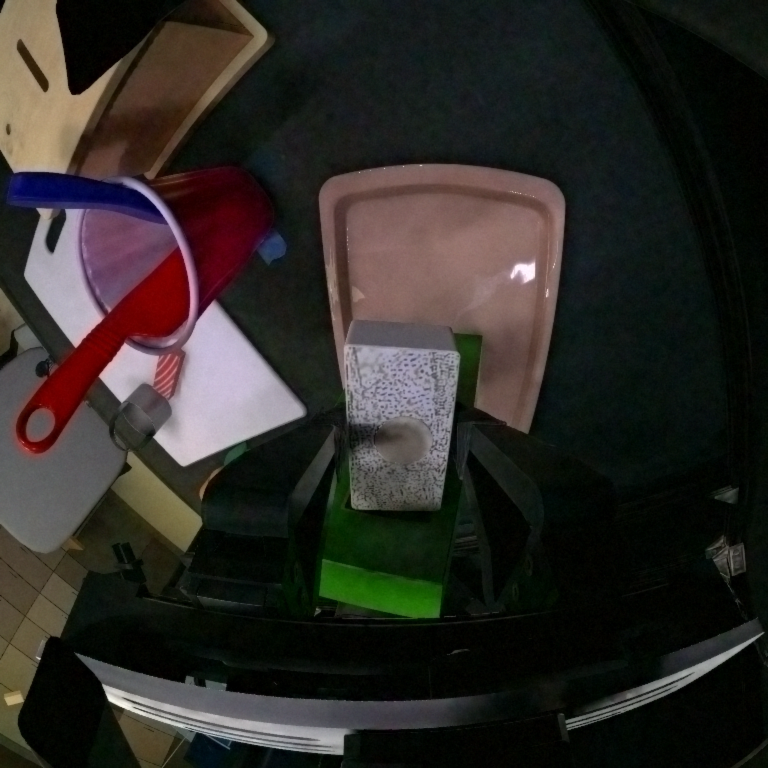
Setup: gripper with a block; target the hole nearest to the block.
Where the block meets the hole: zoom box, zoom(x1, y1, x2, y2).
zoom(260, 270, 540, 550)
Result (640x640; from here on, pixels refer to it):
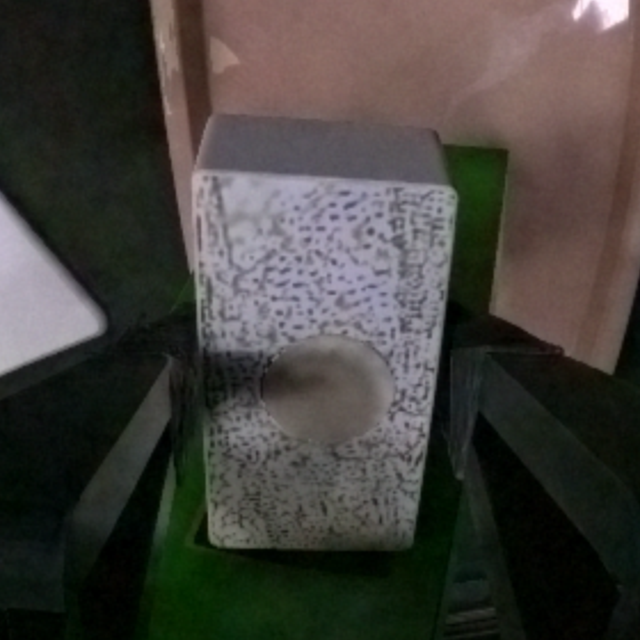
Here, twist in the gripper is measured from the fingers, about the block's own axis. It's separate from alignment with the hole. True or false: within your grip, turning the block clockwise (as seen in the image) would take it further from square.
True
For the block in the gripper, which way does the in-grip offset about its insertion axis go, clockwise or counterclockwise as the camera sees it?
clockwise
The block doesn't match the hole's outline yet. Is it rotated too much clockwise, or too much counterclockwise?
It's rotated too much counterclockwise.
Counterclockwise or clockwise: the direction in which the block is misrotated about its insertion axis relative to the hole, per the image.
counterclockwise
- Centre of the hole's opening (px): (302, 515)
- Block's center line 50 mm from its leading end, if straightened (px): (290, 302)
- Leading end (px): (311, 508)
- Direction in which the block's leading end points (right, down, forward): [-0.01, 0.86, 0.50]
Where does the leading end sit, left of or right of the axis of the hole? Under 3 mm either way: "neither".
neither
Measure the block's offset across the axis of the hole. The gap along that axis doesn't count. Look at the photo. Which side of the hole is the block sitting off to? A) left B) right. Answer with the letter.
B
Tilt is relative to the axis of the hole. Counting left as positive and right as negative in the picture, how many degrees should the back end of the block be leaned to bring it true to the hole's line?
6°
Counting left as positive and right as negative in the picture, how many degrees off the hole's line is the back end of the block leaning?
-6°
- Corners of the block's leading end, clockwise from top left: (219, 466), (403, 469), (411, 551), (209, 548)
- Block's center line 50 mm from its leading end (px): (319, 278)
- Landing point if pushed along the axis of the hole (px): (312, 517)
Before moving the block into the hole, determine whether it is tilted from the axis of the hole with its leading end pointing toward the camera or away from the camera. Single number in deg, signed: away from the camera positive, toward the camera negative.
-7
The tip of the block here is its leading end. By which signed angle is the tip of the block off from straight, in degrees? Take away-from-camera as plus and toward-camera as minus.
-7°
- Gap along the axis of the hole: 2.9 mm
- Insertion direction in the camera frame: [0.08, 0.80, 0.60]
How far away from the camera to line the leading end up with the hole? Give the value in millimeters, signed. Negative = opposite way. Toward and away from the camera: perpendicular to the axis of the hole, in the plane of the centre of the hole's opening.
0.7
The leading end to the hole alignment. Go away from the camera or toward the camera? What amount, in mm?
Away, 0.7 mm
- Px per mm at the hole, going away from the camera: 4.2
